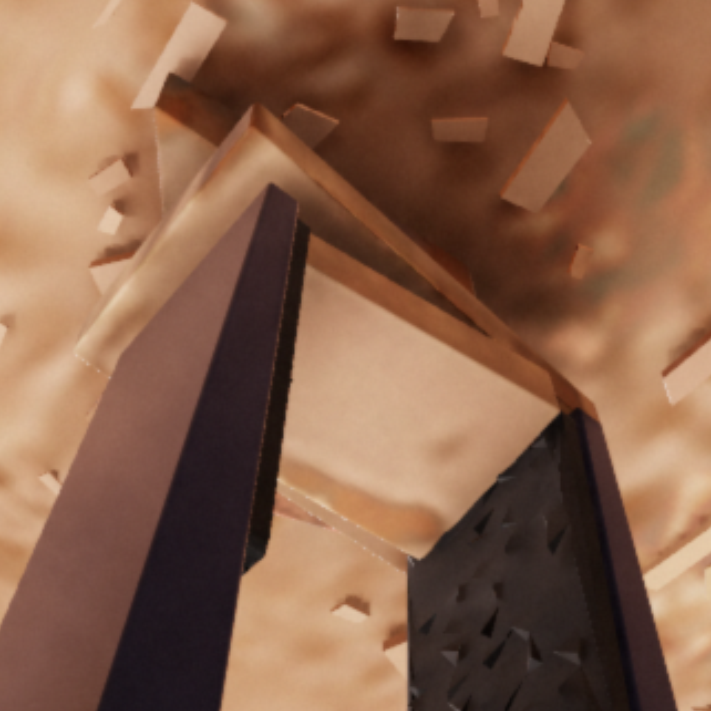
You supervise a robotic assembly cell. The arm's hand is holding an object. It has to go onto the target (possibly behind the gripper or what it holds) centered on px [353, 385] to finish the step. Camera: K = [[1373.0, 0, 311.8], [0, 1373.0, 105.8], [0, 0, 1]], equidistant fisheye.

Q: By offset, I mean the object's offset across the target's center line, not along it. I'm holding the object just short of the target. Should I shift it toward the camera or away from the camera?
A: I should shift it away from the camera.

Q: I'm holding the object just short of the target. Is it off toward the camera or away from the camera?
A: It's off toward the camera.

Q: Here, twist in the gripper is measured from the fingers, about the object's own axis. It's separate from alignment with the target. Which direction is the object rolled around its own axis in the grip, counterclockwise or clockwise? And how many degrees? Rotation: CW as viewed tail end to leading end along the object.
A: Counterclockwise, 3.8°

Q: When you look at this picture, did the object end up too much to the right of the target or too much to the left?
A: right

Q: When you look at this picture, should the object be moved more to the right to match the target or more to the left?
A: left
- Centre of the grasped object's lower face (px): (362, 377)
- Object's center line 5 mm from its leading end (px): (363, 400)
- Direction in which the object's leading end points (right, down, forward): [0.01, -0.30, 0.95]
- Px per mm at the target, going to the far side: 7.9

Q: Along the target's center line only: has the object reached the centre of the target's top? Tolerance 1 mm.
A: No
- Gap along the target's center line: 0.29 cm
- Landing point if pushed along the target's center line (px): (362, 364)
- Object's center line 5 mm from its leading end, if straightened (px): (363, 400)
